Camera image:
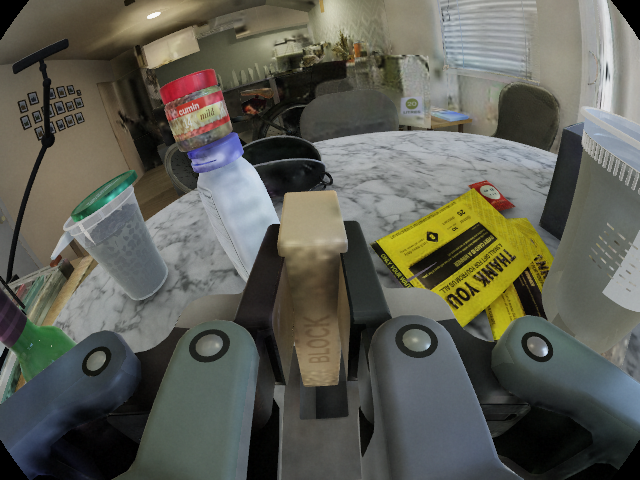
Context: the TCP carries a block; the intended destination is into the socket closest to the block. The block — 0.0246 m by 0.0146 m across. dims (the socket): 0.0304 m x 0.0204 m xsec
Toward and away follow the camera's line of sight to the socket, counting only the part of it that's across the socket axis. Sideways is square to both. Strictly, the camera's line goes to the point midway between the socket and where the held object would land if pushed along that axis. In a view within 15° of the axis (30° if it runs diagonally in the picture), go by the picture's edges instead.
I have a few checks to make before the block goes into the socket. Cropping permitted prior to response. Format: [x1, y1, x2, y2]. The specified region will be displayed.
[140, 160, 440, 460]
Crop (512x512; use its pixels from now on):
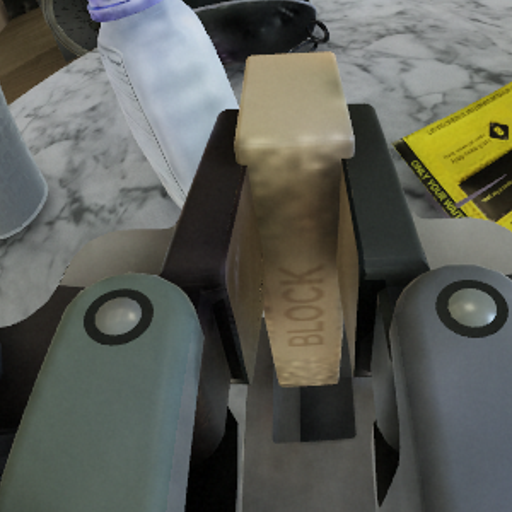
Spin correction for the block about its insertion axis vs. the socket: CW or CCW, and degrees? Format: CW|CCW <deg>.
CW 2
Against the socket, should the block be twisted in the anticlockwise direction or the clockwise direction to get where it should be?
clockwise
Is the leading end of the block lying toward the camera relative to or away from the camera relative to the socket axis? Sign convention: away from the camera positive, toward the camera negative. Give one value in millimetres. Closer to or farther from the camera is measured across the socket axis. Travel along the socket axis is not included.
+10.1
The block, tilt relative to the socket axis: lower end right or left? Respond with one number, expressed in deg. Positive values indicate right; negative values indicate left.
-9
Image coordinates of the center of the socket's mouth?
[312, 386]
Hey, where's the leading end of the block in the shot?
[306, 344]
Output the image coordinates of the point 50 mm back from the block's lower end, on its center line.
[298, 215]
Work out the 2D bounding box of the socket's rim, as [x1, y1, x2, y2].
[272, 330, 356, 443]
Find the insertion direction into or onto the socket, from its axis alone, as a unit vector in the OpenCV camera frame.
[0.18, 0.77, 0.61]
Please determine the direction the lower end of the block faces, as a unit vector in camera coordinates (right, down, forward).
[0.03, 0.81, 0.59]
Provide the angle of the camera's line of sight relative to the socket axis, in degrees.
22°
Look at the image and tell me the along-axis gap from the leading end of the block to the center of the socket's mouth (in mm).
3.5 mm
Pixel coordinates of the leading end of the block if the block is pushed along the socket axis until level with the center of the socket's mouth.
[308, 349]
